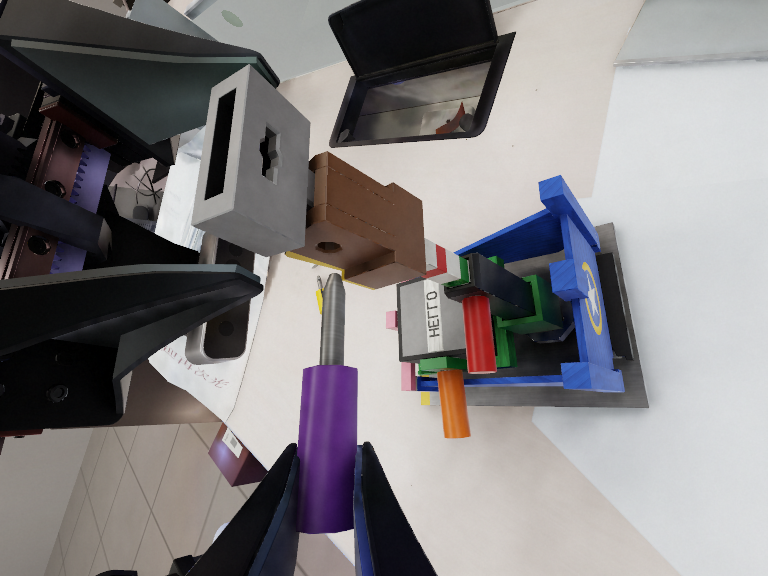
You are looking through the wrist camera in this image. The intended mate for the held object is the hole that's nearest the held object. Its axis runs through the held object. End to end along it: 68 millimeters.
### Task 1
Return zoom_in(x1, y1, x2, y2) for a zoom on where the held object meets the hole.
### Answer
zoom_in(250, 210, 410, 370)
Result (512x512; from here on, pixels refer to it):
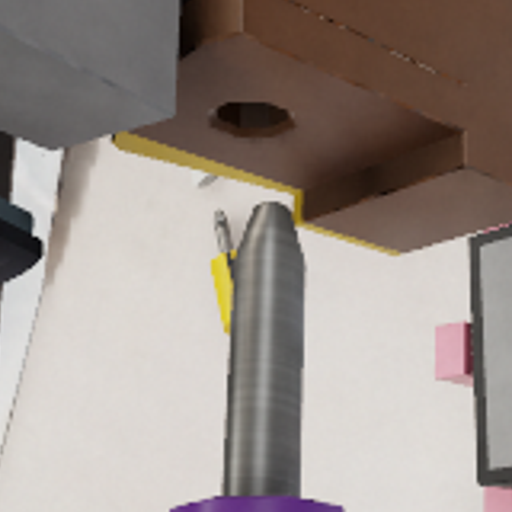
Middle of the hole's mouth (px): (251, 119)
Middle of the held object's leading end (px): (271, 207)
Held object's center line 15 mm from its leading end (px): (266, 351)
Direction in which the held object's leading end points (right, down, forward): [-0.02, -0.92, 0.40]
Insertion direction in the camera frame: [-0.02, -0.95, 0.30]
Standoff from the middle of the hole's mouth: 11.2 mm
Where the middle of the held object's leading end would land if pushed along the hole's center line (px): (273, 103)
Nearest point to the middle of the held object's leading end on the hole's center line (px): (249, 220)
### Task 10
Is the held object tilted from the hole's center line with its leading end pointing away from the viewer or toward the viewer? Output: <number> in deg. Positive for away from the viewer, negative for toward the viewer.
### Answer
6
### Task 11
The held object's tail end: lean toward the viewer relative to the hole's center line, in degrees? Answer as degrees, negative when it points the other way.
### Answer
6
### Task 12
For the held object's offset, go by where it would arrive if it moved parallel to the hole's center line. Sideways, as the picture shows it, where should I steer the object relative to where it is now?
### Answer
Further left
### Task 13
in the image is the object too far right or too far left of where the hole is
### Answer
too far right
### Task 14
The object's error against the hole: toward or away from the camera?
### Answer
Toward
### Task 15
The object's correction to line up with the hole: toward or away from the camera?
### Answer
Away
